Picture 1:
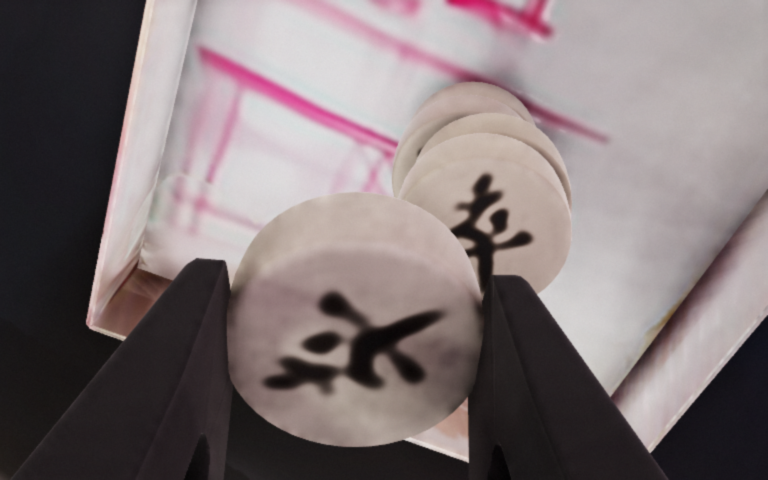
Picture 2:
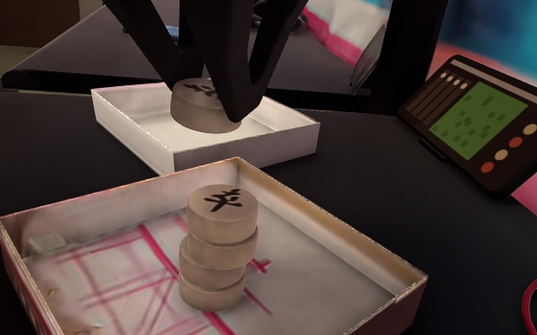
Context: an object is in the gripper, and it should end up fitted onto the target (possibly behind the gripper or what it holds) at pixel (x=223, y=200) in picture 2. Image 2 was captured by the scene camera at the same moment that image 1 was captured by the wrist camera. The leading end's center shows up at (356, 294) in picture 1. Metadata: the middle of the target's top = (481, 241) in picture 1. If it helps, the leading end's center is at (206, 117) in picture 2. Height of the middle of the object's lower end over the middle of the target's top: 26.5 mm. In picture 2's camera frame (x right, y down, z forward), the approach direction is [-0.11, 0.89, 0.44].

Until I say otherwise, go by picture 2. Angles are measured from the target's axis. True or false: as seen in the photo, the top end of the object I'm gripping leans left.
False
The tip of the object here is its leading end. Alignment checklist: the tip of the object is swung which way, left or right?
left
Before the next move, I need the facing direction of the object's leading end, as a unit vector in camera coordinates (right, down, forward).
[-0.21, 0.84, 0.49]
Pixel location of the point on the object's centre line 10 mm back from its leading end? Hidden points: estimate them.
(210, 92)
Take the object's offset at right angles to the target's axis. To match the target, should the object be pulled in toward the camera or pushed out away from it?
Pulled in
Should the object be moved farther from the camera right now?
No
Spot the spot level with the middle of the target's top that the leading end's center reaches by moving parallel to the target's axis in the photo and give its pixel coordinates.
(202, 180)
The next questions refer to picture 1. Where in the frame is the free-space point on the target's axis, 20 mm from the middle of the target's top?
(484, 322)
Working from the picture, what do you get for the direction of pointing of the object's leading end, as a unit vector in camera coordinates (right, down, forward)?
[-0.02, -0.51, 0.86]
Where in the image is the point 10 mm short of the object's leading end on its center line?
(354, 353)
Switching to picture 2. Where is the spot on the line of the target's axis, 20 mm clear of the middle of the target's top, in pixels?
(227, 151)
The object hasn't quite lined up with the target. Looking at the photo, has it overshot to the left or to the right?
It has overshot to the left.
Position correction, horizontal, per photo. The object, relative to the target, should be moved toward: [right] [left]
Right
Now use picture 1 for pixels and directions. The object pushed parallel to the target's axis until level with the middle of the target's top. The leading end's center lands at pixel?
(381, 190)
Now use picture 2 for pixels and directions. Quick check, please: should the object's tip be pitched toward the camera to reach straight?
Yes
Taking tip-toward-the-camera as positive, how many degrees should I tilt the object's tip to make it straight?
4 degrees
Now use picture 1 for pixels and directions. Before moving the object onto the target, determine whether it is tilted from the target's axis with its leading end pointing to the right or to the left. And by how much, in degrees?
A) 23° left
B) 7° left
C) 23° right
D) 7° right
B
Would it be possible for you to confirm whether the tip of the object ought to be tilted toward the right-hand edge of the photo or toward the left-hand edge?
It ought to be tilted toward the right-hand edge.
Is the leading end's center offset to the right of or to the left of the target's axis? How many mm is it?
left, 15 mm
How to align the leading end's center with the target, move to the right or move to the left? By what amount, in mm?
right, 15 mm
